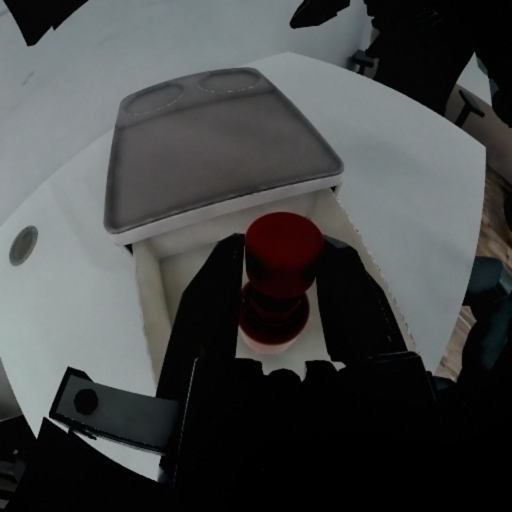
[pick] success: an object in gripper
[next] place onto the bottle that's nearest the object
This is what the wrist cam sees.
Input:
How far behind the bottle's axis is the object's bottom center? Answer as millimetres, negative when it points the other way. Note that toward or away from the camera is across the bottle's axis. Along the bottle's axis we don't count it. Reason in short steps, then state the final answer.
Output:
Bottom at [281, 268], bottle at [276, 285]
Gap along the axis ≈ 5.7 mm
Pushed straight on, it lands at [280, 273]
Its miss has a component of 12.6 px away from the viewer
Scale that way ≈ 2.07 px/mm
Offset = 12.6 / 2.07 = 6.1 mm
So: 6.1
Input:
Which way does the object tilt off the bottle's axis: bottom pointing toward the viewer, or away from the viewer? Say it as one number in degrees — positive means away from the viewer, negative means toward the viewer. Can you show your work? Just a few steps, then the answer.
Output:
If it were straight, the object would be seen about 25° from end-on
It's seen about 38° from end-on
Its tail end leans 38 - 25 = 13° away from the viewer, so its bottom points toward the viewer
So: -13
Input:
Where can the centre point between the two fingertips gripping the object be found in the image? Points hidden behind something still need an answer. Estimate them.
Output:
[281, 238]
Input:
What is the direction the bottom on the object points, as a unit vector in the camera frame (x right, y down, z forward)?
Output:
[-0.01, 0.65, 0.76]
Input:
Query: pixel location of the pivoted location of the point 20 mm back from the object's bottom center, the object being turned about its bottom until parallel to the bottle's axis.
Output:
[285, 244]
